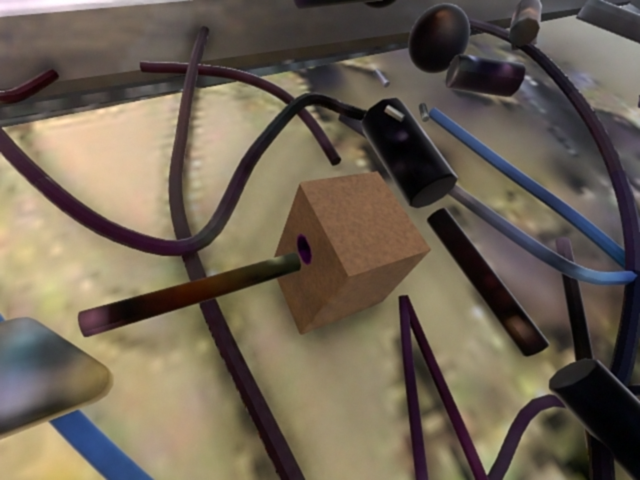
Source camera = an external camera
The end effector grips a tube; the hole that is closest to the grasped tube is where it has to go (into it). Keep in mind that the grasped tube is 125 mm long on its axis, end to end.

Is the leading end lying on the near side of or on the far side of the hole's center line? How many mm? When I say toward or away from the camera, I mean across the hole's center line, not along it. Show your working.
Leading end at (297, 261), hole at (303, 249)
Gap along the axis ≈ 5.4 mm
Pushed straight in, it lands at (314, 256)
Its miss has a component of 8.8 px to the near side
Scale that way ≈ 1.52 px/mm
Offset = 8.8 / 1.52 = 5.8 mm
Answer: 5.8 mm to the near side
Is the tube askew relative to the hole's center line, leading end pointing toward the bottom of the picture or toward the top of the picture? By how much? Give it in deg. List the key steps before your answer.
Leading end at (297, 261)
50 mm back along its center line: (52, 327)
If it were straight, that would be at (53, 328)
The difference has a component of 1.1 px toward the top of the picture
At about 5.46 px/mm, that's 1.1 / 5.46 = 0.2 mm
Its back end leans asin(0.2 / 50) = 0° that way
Answer: 0°
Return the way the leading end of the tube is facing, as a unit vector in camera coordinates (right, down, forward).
[0.86, -0.21, 0.47]
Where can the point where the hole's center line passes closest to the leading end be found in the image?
(286, 253)
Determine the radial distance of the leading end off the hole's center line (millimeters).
6.4
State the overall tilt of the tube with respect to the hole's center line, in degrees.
0
